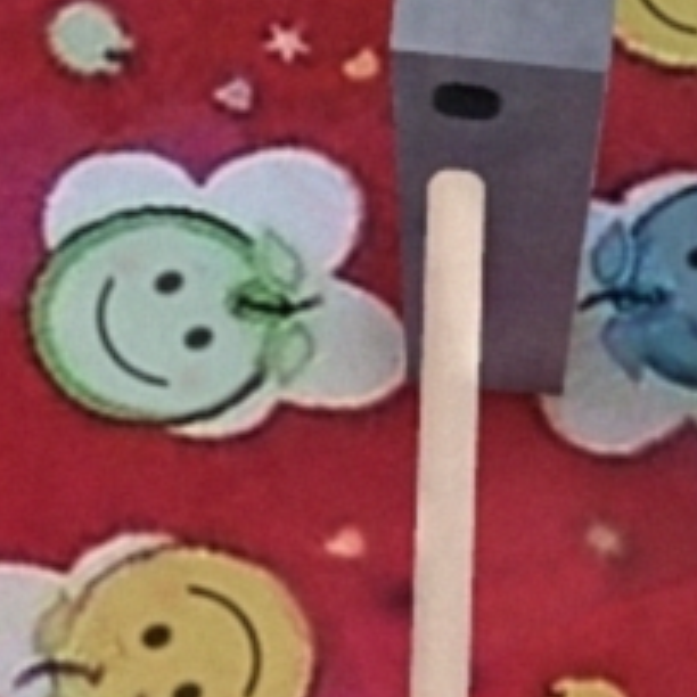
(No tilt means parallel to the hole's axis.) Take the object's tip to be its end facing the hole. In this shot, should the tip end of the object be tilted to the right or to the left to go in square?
It should be tilted to the right.
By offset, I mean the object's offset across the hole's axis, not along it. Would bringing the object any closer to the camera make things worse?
No
